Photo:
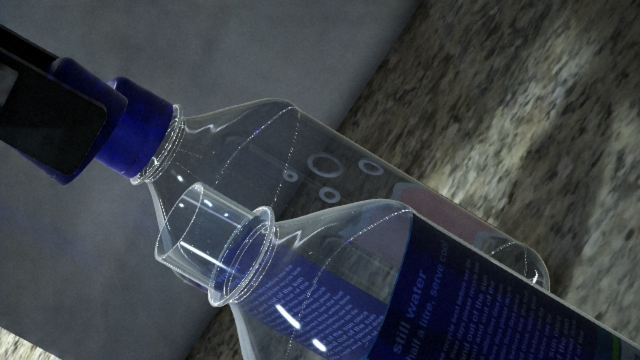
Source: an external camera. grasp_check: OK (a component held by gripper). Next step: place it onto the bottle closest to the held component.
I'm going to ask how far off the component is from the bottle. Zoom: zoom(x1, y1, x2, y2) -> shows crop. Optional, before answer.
zoom(0, 80, 250, 330)
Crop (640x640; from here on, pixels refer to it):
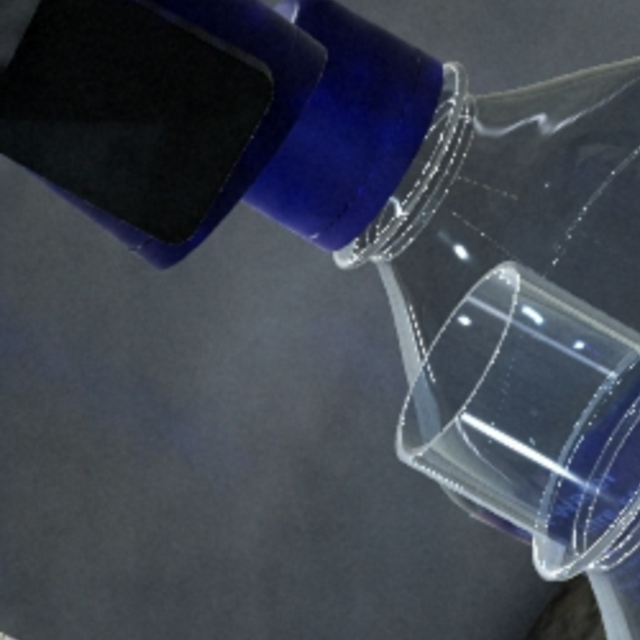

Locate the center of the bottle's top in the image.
(458, 361)

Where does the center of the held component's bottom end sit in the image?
(242, 159)

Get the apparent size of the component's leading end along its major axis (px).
278

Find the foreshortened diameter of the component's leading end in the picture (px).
47

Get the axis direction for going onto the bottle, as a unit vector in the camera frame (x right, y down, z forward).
[0.81, 0.48, 0.33]

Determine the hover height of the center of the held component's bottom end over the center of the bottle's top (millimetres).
30

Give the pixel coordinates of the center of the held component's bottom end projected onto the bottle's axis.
(222, 226)

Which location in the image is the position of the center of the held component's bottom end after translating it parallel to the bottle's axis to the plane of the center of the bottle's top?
(474, 293)

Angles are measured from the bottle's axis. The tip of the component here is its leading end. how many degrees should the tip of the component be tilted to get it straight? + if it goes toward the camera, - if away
-3°

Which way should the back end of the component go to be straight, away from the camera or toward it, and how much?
Toward the camera, 3 degrees.

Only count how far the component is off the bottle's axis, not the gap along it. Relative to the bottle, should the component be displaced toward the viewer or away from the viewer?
Toward the viewer

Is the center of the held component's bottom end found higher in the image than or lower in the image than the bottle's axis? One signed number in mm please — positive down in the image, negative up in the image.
-7

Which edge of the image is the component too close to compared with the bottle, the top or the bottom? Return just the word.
top

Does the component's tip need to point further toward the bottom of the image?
No

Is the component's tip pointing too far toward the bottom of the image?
Yes

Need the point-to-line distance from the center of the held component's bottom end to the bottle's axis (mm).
11
